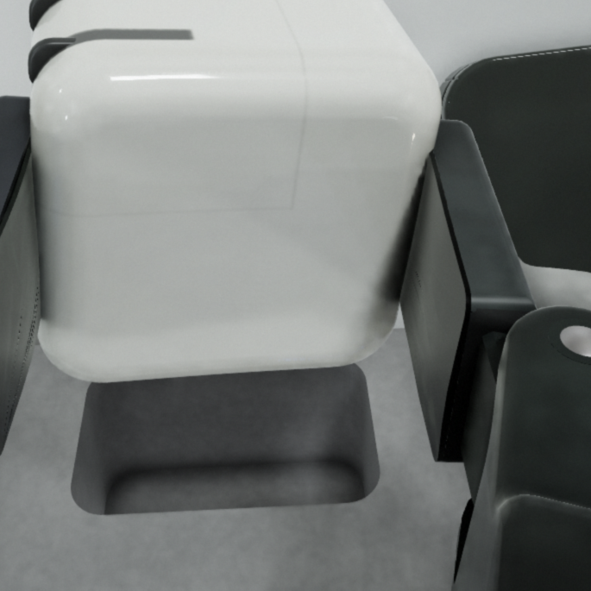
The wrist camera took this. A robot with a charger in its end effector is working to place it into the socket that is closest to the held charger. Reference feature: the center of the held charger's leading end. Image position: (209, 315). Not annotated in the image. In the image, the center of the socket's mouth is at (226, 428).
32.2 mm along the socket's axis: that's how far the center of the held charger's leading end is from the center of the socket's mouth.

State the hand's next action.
Swing the charger's rear end 7.7° to the left, pivoting on its leading end. Twist it 9.3° clockwise, as seen from its rear end. Shift the charger 1 mm to the right and 9 mm further from the camera. Then slide it straight in.
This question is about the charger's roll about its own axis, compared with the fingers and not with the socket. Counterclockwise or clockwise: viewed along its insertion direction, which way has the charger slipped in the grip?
It has slipped counterclockwise in the grip.
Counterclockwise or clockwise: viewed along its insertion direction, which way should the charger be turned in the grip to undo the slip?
It should be turned clockwise in the grip.
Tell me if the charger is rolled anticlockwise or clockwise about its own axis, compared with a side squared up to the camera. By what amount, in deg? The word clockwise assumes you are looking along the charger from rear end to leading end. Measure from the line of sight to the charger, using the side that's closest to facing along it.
11.5° anticlockwise
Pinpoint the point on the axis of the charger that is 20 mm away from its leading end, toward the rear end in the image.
(219, 195)
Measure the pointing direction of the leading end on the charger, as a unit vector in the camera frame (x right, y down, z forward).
[-0.10, 0.85, 0.52]
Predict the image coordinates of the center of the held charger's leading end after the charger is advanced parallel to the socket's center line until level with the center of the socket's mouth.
(223, 474)
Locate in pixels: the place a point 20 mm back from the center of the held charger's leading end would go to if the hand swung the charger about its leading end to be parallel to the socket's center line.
(198, 195)
